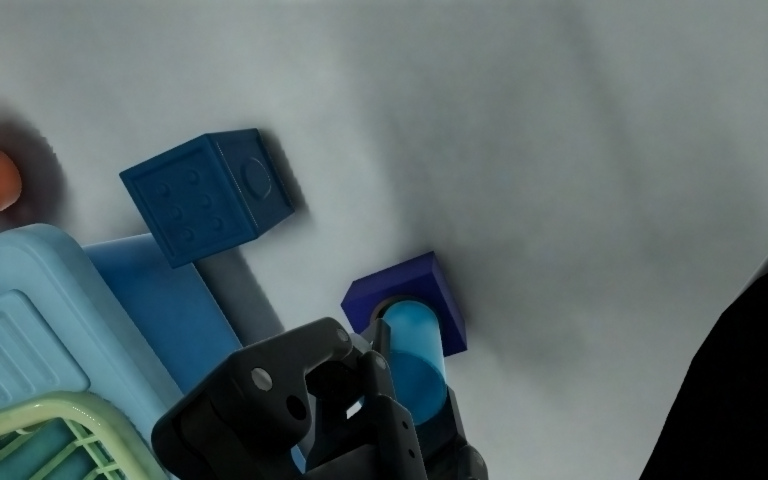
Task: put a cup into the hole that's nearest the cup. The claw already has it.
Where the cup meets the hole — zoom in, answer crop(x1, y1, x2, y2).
crop(300, 250, 460, 410)
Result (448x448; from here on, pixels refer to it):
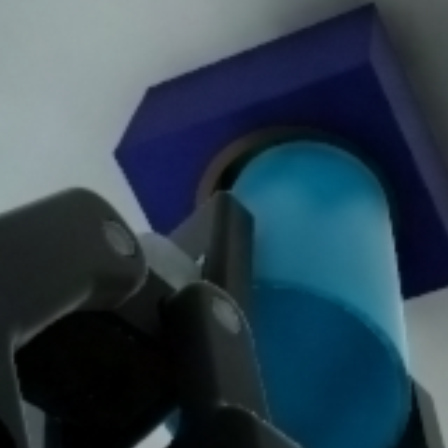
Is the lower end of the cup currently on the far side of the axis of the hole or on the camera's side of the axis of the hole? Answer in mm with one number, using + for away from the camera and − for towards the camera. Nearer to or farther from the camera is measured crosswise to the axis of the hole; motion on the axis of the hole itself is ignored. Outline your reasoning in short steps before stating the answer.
Leading end at (309, 208), hole at (295, 218)
Gap along the axis ≈ 0.8 mm
Pushed straight in, it lands at (309, 206)
Its miss has a component of 14.6 px towards the camera
Scale that way ≈ 4.47 px/mm
Offset = 14.6 / 4.47 = 3.3 mm
=> -3.3
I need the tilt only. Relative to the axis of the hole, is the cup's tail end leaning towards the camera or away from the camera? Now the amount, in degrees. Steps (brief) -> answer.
Leading end at (309, 208)
50 mm back along its center line: (280, 378)
If it were straight, that would be at (284, 369)
The difference has a component of 9.0 px away from the camera
At about 5.4 px/mm, that's 9.0 / 5.4 = 1.7 mm
Its tail end leans asin(1.7 / 50) = 2° that way, so its leading end points towards the camera
=> 2 degrees away
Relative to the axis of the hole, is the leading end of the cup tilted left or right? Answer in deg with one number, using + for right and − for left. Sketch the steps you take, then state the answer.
Leading end at (309, 208)
50 mm back along its center line: (280, 378)
If it were straight, that would be at (284, 369)
The difference has a component of 2.5 px left
At about 6.48 px/mm, that's 2.5 / 6.48 = 0.4 mm
Its tail end leans asin(0.4 / 50) = 0° that way
=> 0
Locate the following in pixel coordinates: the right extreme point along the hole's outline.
(383, 235)
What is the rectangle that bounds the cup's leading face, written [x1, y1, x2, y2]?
[231, 138, 388, 275]
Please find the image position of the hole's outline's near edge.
(308, 140)
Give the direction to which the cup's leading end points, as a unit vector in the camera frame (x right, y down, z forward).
[0.15, -0.33, 0.93]
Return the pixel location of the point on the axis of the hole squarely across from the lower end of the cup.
(295, 220)
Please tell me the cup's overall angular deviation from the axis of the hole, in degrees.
2
